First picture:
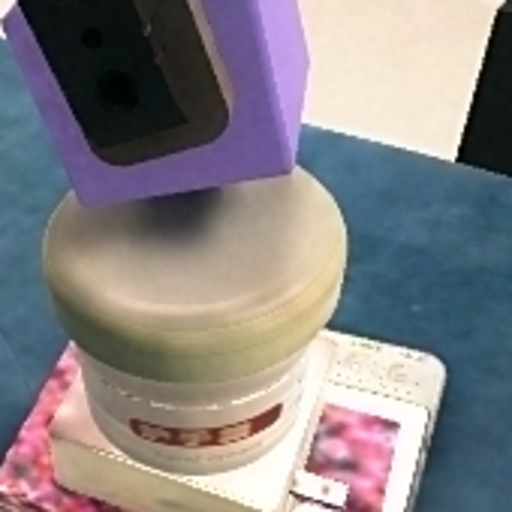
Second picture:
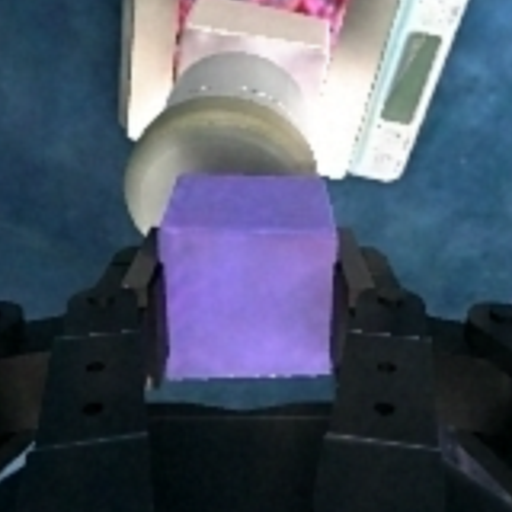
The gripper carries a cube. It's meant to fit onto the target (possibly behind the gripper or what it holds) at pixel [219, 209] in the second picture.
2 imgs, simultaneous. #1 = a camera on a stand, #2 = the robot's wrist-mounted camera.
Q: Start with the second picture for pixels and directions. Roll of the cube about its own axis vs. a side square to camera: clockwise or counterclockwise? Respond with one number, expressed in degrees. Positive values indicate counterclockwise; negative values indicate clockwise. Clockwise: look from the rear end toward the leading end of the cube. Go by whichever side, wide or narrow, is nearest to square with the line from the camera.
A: 2.6
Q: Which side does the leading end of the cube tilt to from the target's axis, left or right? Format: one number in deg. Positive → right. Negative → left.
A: -2.0
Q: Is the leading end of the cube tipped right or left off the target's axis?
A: Left
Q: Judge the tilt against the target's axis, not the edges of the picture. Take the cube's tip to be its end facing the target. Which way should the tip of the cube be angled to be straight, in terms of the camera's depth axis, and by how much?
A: Toward the camera, 15.2°
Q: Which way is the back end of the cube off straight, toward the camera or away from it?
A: Toward the camera, by 15.2°.
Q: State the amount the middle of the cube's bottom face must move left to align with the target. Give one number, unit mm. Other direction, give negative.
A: 9.9
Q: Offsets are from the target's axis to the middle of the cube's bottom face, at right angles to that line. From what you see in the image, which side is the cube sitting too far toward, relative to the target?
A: The right
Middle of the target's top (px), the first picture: [186, 216]
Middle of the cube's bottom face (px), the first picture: [197, 136]
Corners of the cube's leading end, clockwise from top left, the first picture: [127, 106], [311, 62], [295, 176], [80, 212]
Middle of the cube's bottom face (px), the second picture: [251, 236]
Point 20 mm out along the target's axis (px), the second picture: [208, 258]
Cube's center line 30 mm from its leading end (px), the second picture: [249, 296]
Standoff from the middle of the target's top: 10.5 mm
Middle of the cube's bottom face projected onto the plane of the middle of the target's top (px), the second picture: [255, 211]
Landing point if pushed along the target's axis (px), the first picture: [198, 182]
